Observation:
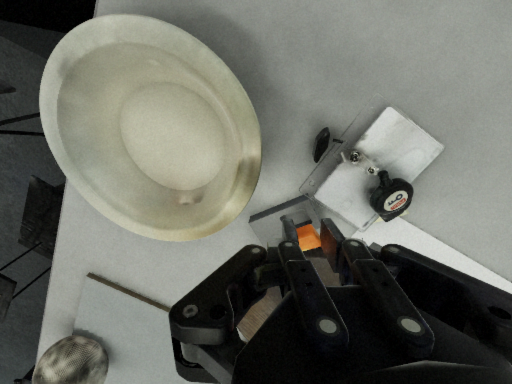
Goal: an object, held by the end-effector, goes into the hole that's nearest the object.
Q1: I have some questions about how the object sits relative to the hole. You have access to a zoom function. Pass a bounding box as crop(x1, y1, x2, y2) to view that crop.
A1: crop(240, 160, 340, 260)
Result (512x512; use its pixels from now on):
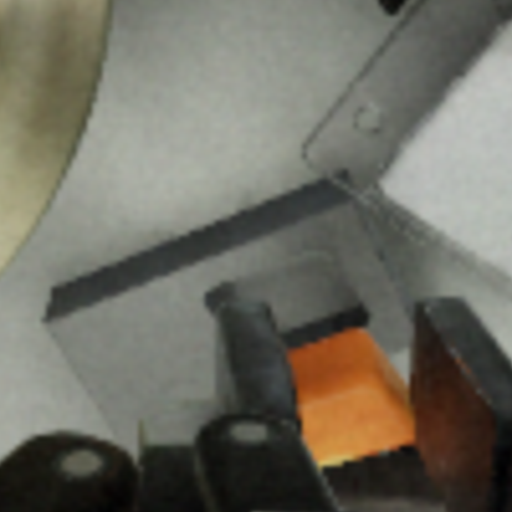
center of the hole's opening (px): x=286, y=309
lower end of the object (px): x=324, y=375
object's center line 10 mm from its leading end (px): x=330, y=422
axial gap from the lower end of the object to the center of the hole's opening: 19.9 mm
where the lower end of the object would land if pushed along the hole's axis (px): x=317, y=304
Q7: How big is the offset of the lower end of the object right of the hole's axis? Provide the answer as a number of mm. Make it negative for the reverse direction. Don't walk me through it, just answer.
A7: 5.2
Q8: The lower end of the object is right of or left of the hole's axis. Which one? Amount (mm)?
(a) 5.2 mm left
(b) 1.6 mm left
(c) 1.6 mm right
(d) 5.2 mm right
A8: d
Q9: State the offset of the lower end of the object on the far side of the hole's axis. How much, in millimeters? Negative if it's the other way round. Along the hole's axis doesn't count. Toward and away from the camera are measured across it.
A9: -0.5
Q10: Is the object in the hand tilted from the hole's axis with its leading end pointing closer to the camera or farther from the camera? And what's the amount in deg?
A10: closer, 7 degrees
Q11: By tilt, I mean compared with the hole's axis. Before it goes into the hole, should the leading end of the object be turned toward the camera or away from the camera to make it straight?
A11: away
